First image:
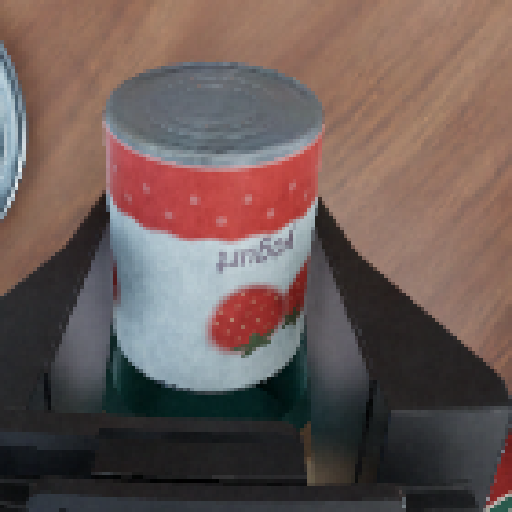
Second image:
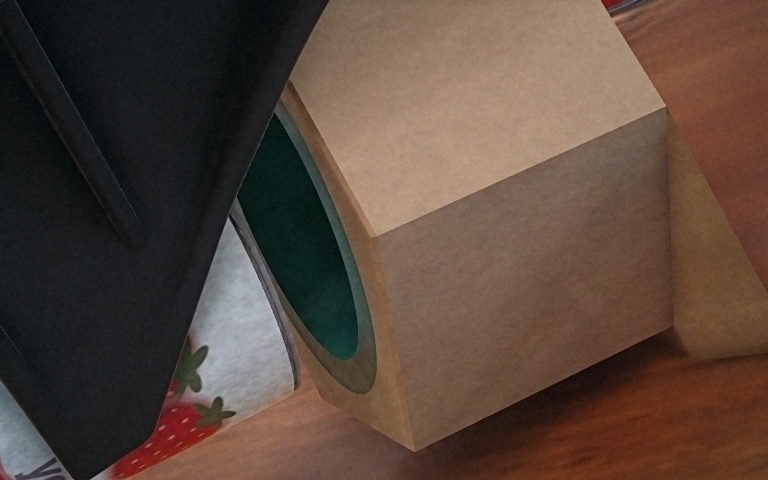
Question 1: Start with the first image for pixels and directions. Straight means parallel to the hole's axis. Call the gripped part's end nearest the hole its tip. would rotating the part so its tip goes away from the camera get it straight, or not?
yes
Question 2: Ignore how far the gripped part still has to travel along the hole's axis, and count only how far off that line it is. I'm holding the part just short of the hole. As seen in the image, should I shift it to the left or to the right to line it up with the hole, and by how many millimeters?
To the right, 0.6 mm
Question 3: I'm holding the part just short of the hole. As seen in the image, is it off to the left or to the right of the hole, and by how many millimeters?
To the left, 0.6 mm
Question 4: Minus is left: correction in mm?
0.6 mm
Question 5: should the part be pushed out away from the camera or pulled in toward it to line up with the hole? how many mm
pulled in toward the camera, 3.0 mm
